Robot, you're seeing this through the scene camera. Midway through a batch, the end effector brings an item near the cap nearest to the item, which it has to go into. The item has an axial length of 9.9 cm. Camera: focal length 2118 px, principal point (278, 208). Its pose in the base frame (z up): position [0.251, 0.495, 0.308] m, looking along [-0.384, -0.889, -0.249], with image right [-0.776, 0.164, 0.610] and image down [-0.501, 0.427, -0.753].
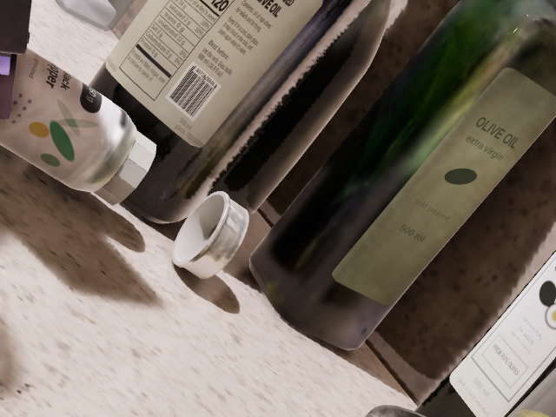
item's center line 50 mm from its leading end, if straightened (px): (49, 115)
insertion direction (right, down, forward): [0.74, 0.54, 0.40]
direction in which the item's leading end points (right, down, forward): [0.75, 0.55, 0.37]
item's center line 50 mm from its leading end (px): (49, 113)

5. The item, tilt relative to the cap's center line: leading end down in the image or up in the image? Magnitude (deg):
down, 1 degree
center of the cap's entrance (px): (199, 228)

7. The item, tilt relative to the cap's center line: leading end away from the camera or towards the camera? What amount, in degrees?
towards, 1 degree
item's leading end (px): (131, 173)

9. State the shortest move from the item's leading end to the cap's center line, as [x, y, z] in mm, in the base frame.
[0.1, 1.8, -2.3]
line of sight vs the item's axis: 72 degrees

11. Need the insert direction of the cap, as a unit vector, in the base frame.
[-1.00, 0.00, -0.05]

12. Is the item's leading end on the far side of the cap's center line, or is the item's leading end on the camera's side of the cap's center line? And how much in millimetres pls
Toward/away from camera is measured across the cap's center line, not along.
far side, 1.1 mm
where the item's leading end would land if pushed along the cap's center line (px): (202, 223)
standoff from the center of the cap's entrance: 44.2 mm

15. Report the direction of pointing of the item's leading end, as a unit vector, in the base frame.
[-1.00, 0.03, -0.05]
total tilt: 1 degree
